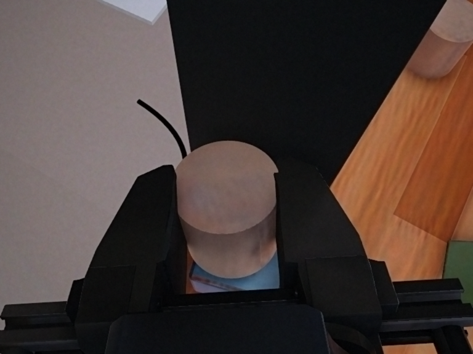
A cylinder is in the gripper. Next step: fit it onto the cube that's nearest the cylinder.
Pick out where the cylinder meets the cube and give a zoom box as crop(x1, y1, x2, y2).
crop(110, 94, 370, 354)
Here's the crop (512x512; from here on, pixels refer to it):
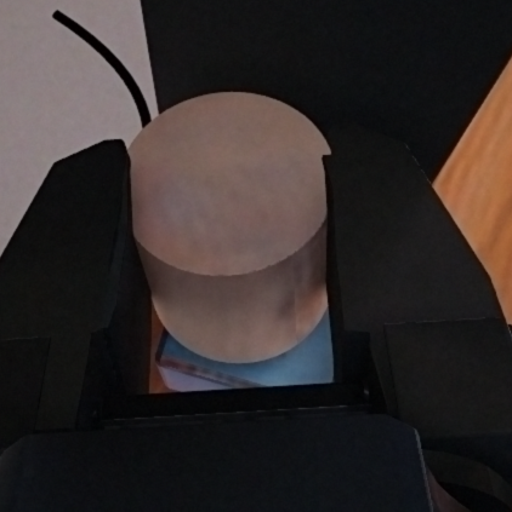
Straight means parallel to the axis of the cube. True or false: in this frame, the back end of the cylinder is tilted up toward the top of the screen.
True
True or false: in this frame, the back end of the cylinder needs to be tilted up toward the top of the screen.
False
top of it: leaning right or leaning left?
left
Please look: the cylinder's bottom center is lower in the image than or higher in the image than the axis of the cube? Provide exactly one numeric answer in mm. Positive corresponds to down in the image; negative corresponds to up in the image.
-2
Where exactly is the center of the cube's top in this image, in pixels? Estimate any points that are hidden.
[265, 300]
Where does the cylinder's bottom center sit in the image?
[241, 277]
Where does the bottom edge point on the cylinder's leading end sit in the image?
[239, 364]
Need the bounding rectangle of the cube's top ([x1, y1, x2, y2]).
[150, 195, 373, 415]
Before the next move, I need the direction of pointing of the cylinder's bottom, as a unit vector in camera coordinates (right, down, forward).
[0.06, 0.56, 0.83]
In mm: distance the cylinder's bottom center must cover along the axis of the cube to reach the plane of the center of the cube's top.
Can't tell exactly when looking along the axis: probably 0 to 10 mm. A side view would settle it.
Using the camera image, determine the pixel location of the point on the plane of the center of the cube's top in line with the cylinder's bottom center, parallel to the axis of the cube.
[240, 287]
